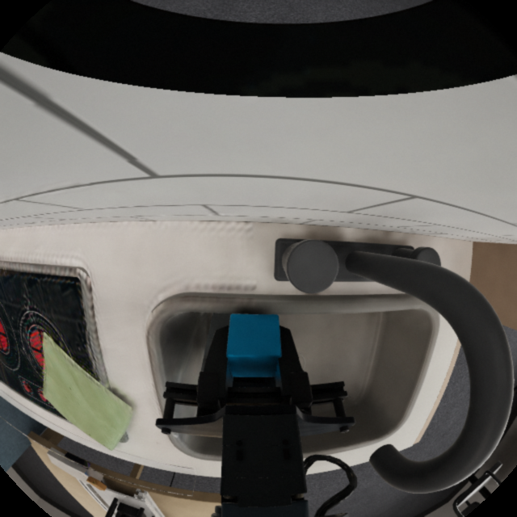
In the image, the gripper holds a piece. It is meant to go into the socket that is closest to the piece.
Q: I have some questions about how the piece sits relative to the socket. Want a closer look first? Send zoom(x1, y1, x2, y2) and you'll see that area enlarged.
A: zoom(180, 290, 310, 420)
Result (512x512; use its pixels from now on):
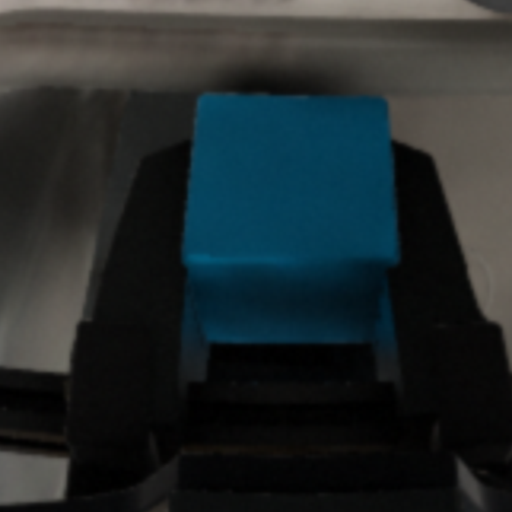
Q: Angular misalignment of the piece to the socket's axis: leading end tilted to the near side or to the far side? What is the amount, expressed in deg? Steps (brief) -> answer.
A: Leading end at (286, 266)
20 mm back along its center line: (292, 207)
If it were straight, that would be at (294, 197)
The difference has a component of 10.0 px to the near side
At about 5.02 px/mm, that's 10.0 / 5.02 = 2.0 mm
Its back end leans asin(2.0 / 20) = 6° that way, so its leading end points to the far side
So: Far side, 6 deg
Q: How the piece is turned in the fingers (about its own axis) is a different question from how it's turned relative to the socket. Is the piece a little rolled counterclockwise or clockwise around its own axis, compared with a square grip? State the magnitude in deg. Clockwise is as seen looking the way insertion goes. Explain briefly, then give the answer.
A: Across its leading end, its midline runs from (198, 261) to (374, 267)
Square in the fingers, that would run from (198, 264) to (374, 265)
So it's rolled about 2° clockwise
So: Clockwise, 2 deg
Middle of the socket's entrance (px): (246, 280)
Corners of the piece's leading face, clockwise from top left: (204, 187), (371, 194), (378, 348), (192, 342)
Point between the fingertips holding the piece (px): (287, 192)
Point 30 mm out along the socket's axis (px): (251, 177)
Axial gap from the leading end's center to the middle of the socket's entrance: 6.4 mm
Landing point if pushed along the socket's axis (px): (284, 285)
